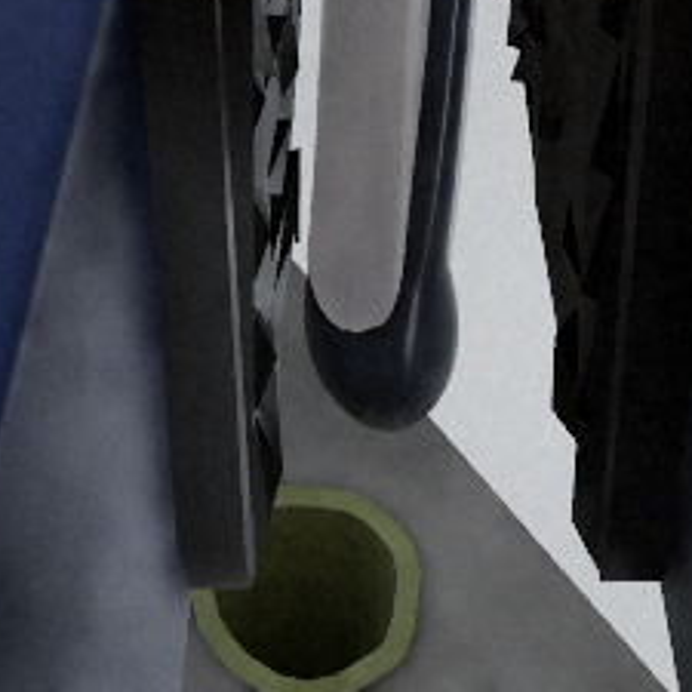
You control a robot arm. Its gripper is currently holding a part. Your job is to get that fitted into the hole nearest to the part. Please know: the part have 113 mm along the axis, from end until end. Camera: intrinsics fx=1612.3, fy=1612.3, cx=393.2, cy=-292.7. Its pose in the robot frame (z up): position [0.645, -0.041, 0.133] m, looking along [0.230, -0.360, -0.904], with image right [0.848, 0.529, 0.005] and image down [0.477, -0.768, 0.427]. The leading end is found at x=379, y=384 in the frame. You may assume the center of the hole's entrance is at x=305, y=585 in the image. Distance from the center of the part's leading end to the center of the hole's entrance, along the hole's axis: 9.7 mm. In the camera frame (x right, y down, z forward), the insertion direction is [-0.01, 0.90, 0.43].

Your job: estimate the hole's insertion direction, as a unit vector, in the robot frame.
[0.52, -0.86, 0.00]
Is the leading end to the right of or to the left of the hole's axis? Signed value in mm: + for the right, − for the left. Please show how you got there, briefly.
Leading end at x=379, y=384, hole at x=305, y=585
Gap along the axis ≈ 9.7 mm
Pushed straight in, it lands at x=378, y=484
Its miss has a component of 72.7 px to the right
Scale that way ≈ 14.72 px/mm
Offset = 72.7 / 14.72 = 4.9 mm
So: 4.9
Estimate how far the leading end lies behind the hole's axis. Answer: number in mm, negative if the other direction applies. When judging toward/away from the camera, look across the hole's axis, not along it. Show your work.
Leading end at x=379, y=384, hole at x=305, y=585
Gap along the axis ≈ 9.7 mm
Pushed straight in, it lands at x=378, y=484
Its miss has a component of 100.2 px away from the viewer
Scale that way ≈ 13.1 px/mm
Offset = 100.2 / 13.1 = 7.6 mm
So: 7.6
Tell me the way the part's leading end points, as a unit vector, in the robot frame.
[0.51, -0.86, -0.01]
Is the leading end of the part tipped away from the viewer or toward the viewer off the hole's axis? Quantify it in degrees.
Away, 1°
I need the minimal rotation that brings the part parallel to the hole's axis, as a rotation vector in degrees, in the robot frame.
[-1, 0, 0]
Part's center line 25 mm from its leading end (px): x=386, y=90
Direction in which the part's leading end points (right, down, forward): [-0.02, 0.90, 0.44]
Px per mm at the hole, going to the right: 15.2
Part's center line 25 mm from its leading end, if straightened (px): x=383, y=86
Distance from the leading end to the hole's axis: 9.1 mm
